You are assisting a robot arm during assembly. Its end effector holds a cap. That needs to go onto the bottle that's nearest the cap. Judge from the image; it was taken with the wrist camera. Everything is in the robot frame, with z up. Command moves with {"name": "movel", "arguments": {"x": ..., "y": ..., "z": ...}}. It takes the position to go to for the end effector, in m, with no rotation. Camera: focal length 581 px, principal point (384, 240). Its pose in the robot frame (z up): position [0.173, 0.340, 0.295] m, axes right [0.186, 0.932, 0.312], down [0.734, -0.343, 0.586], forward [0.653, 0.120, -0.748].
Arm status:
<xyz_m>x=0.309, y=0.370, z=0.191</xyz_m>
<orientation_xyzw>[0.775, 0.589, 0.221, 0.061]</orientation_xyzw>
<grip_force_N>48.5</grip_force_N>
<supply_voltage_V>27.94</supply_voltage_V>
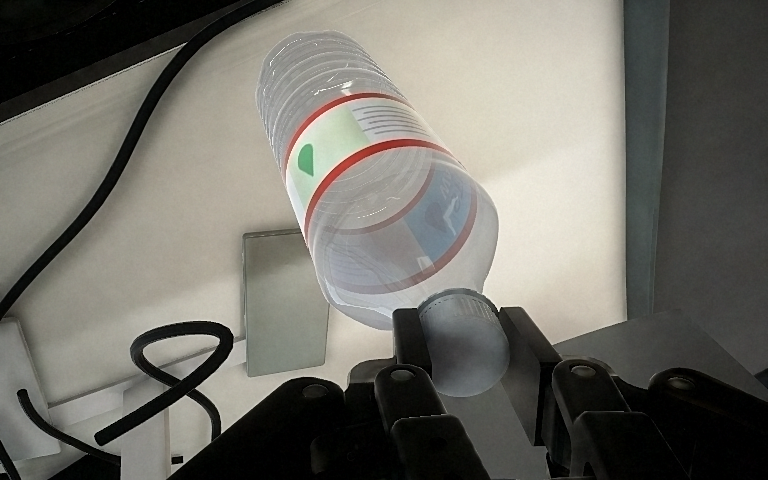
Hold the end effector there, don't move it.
{"name": "movel", "arguments": {"x": 0.309, "y": 0.370, "z": 0.191}}
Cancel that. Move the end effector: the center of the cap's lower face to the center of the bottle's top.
{"name": "movel", "arguments": {"x": 0.309, "y": 0.370, "z": 0.185}}
